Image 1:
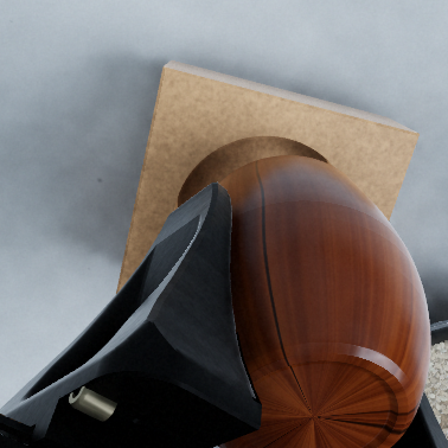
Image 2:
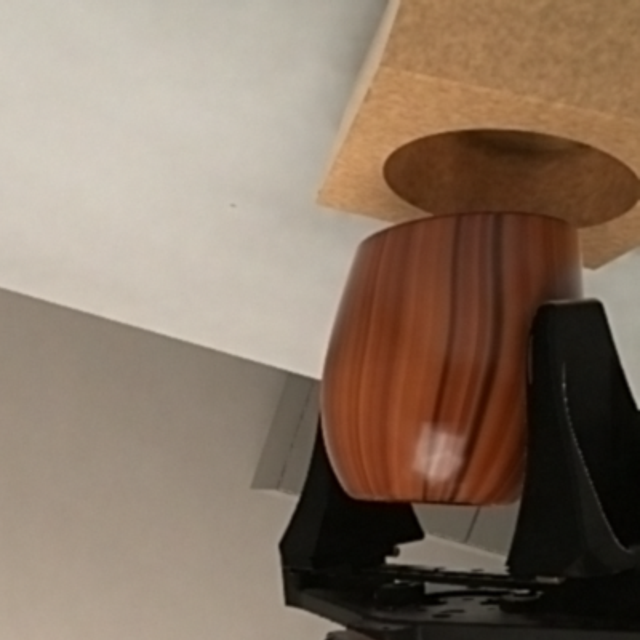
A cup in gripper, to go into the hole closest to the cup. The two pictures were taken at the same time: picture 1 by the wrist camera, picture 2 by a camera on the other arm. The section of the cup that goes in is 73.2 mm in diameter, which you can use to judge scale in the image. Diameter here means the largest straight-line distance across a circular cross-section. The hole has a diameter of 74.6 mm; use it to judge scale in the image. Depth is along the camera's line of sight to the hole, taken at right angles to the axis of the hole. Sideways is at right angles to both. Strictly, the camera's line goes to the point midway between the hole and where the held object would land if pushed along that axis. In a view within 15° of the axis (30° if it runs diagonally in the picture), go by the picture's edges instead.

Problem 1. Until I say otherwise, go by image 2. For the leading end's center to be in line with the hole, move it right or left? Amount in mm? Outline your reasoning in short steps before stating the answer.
Leading end at [461, 244], hole at [503, 186]
Gap along the axis ≈ 20.9 mm
Pushed straight in, it lands at [486, 176]
Its miss has a component of 19.6 px left
Scale that way ≈ 3.43 px/mm
Offset = 19.6 / 3.43 = 5.7 mm
So: right, 5.7 mm
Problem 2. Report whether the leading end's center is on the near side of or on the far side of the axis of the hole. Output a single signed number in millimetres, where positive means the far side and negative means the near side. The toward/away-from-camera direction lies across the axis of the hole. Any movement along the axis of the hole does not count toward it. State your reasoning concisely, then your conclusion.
Image 2: leading end at [461, 244], hole at [503, 186]
Image 1: leading end at [284, 229], hole at [263, 224]
Let g be the gap along the axis, d the offset away from image 2's camera, and s the offset to the right in image 2
s ≈ -5.7 mm
In image 2 it looks 17.5 mm out along the axis: 0.93 g + 0.37 d = 17.5
In image 1 it looks 6.8 mm across the axis (right is positive): -0.96 d - 0.28 s = 6.8
Solving: g = 21.0 mm, d = -5.4 mm
So: -5.4
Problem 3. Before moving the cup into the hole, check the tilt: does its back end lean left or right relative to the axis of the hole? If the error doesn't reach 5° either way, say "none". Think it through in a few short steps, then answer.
Leading end at [461, 244]
50 mm back along its center line: [440, 404]
If it were straight, that would be at [405, 399]
The difference has a component of 35.4 px right
At about 3.25 px/mm, that's 35.4 / 3.25 = 10.9 mm
Its back end leans asin(10.9 / 50) = 13° that way, so its leading end points left
So: right
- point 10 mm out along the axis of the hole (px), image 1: [266, 233]
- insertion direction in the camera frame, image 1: [-0.10, -0.30, 0.95]
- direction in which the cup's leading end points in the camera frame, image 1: [-0.06, -0.50, 0.87]
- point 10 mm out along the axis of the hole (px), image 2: [491, 218]
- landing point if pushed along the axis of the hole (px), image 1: [277, 211]
